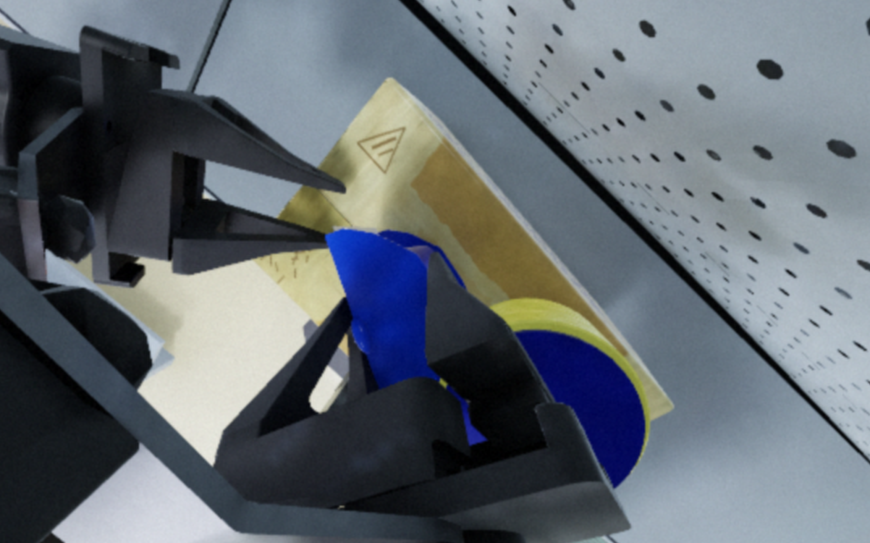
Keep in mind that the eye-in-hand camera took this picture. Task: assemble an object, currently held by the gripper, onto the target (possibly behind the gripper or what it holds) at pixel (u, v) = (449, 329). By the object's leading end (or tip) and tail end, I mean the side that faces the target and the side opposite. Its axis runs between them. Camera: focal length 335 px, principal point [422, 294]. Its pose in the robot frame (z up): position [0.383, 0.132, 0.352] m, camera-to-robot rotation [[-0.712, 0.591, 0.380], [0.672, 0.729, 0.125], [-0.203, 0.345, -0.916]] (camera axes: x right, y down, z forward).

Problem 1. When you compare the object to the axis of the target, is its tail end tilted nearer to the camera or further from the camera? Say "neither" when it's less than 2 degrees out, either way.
Nearer

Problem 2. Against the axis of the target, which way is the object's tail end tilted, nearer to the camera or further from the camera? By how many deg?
9 degrees nearer

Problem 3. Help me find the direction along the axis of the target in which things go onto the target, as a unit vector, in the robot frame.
[0.00, 0.00, -1.00]

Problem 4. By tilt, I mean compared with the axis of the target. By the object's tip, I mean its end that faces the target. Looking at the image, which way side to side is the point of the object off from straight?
Right

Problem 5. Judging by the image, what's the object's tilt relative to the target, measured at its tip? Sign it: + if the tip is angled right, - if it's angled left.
4°

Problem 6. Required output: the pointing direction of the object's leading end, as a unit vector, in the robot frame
[0.10, 0.14, -0.98]

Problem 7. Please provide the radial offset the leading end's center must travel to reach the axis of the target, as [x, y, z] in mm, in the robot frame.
[0.5, -0.8, 0.0]
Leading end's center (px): [446, 343]
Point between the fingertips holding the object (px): [394, 284]
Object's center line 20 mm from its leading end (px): [441, 354]
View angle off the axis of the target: 27 degrees
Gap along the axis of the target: 17.7 mm
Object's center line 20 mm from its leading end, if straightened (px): [441, 360]
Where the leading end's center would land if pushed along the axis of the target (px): [450, 330]
